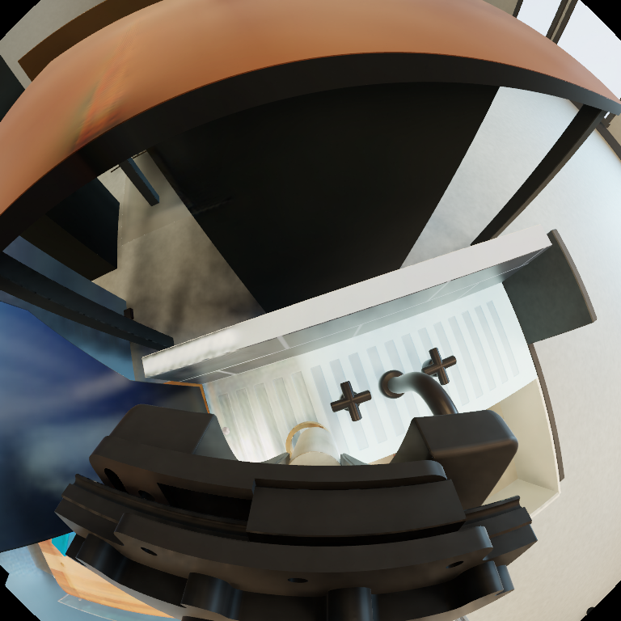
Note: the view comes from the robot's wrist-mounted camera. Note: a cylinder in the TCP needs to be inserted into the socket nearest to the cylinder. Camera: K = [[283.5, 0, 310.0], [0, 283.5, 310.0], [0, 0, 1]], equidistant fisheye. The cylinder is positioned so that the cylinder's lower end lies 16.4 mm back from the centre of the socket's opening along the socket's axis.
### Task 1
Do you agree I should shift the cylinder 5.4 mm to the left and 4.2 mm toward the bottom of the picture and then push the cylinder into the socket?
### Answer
Yes. It's already straight, so go ahead.

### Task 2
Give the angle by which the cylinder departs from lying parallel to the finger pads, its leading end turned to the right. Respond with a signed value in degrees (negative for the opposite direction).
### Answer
0

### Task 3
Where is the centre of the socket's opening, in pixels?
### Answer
(309, 446)

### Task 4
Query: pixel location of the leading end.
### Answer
(315, 444)

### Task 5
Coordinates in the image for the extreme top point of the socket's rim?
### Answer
(309, 427)

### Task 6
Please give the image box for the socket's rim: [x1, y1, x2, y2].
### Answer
[290, 427, 328, 463]

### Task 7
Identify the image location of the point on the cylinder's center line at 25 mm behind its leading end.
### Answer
(315, 451)

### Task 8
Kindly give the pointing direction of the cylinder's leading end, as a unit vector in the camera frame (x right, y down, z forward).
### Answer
[0.02, 0.27, 0.96]

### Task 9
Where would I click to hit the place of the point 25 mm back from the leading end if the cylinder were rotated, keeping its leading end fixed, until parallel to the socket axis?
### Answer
(315, 451)

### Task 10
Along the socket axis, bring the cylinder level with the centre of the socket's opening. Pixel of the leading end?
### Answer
(315, 441)
